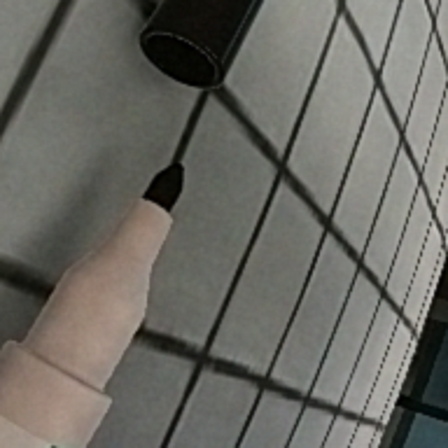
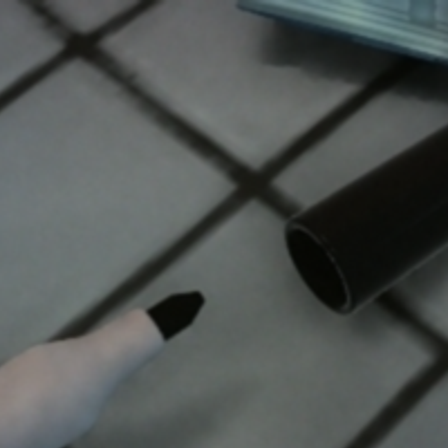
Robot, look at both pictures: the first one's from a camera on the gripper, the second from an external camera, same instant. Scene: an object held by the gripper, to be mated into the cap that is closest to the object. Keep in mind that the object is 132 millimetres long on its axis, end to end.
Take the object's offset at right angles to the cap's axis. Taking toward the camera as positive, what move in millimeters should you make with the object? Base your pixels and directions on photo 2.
-8.8 mm

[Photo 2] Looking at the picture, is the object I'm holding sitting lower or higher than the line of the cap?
higher

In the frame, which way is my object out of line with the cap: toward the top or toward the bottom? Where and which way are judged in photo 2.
top

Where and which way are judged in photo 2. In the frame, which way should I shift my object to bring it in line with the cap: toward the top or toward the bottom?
bottom
